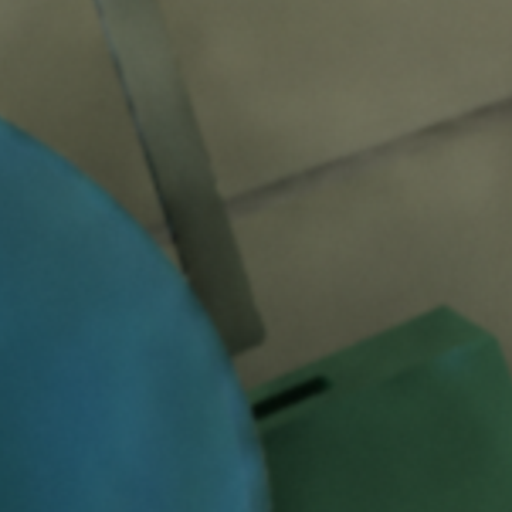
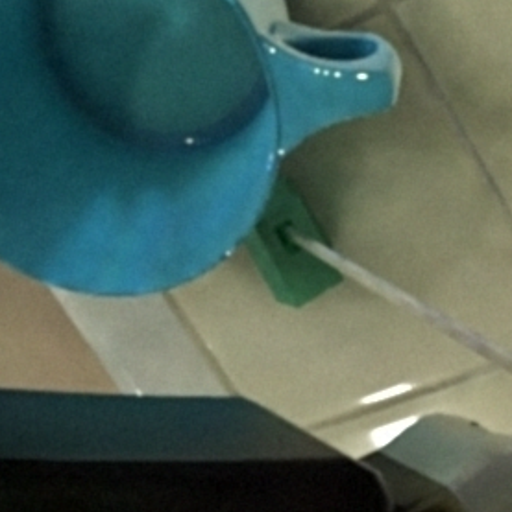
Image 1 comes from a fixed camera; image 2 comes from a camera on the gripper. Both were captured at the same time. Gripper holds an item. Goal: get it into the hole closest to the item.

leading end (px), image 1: (240, 350)
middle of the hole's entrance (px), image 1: (281, 401)
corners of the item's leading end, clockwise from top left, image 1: (211, 359), (263, 337), (269, 341), (216, 363)
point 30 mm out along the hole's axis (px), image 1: (149, 65)
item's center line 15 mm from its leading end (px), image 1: (188, 184)
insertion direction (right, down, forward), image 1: [0.35, 0.91, 0.22]
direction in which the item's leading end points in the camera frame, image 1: [0.28, 0.90, 0.34]
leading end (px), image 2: (292, 234)
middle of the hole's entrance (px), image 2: (289, 237)
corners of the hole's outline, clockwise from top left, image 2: (273, 228), (289, 217), (305, 247), (289, 257)
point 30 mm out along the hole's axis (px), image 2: (336, 245)
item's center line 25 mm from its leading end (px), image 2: (320, 252)
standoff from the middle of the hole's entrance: 5.4 mm
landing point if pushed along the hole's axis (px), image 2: (284, 233)
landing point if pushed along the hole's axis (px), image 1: (263, 410)

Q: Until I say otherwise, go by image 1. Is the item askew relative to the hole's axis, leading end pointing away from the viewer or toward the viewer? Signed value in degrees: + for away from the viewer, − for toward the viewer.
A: 7.4

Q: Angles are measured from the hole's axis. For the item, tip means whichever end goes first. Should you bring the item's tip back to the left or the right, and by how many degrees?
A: The right, 3.7°

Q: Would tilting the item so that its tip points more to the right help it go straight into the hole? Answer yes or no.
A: yes

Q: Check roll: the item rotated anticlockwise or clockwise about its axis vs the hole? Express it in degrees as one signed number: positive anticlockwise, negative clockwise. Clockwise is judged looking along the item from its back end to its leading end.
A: 6.9

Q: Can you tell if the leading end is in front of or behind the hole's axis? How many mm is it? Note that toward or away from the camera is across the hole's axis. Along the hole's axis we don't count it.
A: 0.8 mm in front

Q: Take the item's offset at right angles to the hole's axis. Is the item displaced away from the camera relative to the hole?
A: No

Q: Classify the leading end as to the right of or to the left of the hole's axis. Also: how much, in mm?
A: 1.6 mm left

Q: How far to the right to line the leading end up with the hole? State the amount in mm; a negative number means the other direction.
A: 1.6
